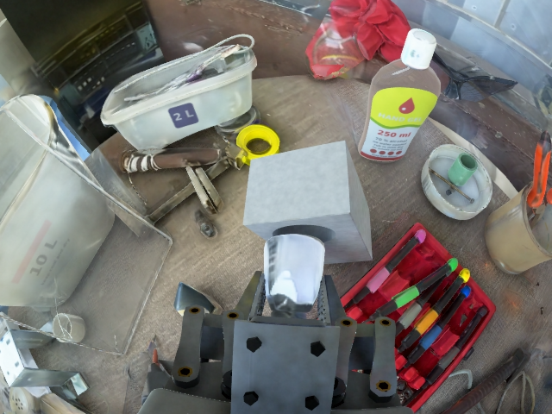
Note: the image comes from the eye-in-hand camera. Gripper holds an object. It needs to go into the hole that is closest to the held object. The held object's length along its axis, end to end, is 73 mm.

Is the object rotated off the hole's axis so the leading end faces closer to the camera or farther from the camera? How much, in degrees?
Farther, 0.7 degrees
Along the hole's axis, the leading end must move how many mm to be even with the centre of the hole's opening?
2.9 mm
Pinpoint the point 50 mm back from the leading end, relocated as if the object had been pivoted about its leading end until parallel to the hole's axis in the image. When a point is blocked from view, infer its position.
(291, 312)
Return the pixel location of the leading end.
(294, 242)
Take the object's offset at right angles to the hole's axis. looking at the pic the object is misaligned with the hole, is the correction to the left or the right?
to the right
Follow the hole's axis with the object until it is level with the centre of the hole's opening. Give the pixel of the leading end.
(294, 238)
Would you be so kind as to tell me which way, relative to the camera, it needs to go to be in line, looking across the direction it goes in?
Toward the camera
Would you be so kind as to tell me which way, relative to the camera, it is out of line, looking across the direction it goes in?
Away from the camera
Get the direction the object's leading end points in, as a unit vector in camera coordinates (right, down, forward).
[0.06, -0.90, 0.43]
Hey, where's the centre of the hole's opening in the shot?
(303, 235)
